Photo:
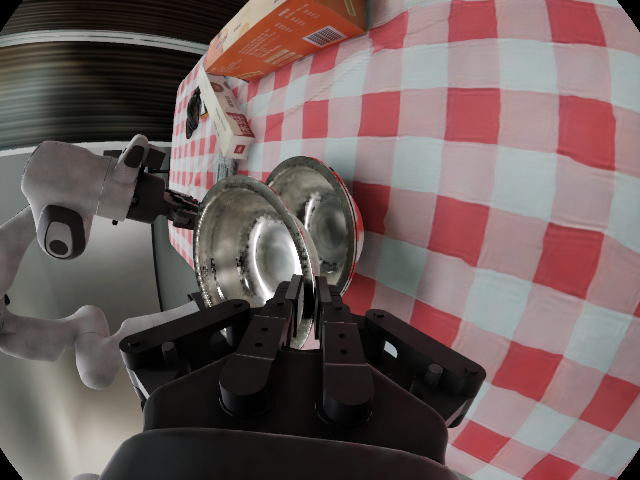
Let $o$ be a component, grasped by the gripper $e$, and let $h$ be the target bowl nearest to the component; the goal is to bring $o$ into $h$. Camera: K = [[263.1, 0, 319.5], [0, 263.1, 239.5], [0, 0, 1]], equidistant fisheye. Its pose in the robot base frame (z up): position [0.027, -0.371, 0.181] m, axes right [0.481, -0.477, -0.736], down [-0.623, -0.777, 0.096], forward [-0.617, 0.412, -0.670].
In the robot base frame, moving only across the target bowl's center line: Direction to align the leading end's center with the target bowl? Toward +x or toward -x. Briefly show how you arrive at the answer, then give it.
Move toward the bottom of the picture ≈ -20.9 mm, along [-0.54, -0.84, 0.00]
Move further from the camera ≈ 1.9 mm, along [-0.84, 0.54, 0.00]
x: -20.9 × -0.54 + 1.9 × -0.84 = 9.7 mm
Answer: +x
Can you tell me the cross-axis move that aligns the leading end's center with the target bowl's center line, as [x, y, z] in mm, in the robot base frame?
[9.7, 18.6, 0.0]
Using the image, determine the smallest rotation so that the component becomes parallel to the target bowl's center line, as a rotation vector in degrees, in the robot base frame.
[-9, -8, 0]
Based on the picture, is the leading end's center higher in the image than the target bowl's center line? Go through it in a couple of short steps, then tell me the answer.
Leading end at [280, 261], target bowl at [294, 234]
Gap along the axis ≈ 19.0 mm
Pushed straight in, it lands at [299, 258]
Its miss has a component of 24.6 px toward the bottom of the picture
Scale that way ≈ 1.18 px/mm
Offset = 24.6 / 1.18 = 20.8 mm
Answer: No
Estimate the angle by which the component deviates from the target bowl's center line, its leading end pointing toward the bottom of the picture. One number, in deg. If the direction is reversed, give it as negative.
-3
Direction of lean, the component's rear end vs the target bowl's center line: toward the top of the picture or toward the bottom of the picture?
Down
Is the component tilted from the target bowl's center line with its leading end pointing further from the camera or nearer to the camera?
Further
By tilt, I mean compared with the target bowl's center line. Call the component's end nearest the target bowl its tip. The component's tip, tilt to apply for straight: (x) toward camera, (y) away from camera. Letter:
x
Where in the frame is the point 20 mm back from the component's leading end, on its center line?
[262, 266]
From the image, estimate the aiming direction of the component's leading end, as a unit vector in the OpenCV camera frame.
[0.58, -0.13, 0.80]
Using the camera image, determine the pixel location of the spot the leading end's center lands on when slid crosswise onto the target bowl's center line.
[275, 236]
